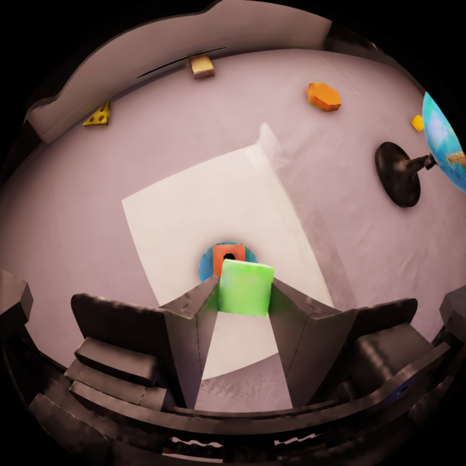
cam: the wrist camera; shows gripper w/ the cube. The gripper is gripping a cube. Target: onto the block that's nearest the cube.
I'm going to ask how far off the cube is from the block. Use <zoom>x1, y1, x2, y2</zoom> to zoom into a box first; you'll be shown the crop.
<zoom>170, 200, 310, 340</zoom>
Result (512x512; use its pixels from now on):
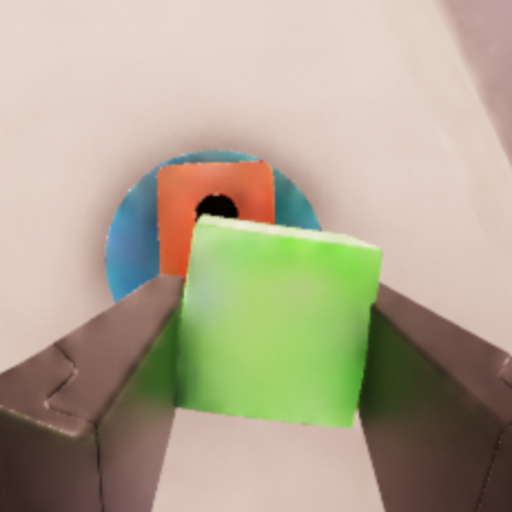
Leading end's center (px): (264, 299)
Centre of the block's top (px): (218, 261)
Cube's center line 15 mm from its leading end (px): (270, 315)
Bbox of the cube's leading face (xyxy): [178, 213, 350, 380]
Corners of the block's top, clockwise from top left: (155, 164), (273, 160), (280, 355), (163, 360)

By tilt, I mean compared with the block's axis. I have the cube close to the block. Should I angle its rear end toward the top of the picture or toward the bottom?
Top

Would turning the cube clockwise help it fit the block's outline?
No.

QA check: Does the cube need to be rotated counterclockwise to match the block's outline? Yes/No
Yes

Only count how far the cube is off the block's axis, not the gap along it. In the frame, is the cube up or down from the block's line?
It's down from the line in the frame.

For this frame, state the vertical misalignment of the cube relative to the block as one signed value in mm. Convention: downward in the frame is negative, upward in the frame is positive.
-4.4 mm

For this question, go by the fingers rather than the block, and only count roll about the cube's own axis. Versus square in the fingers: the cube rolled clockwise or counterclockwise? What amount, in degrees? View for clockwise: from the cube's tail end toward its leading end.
6° clockwise
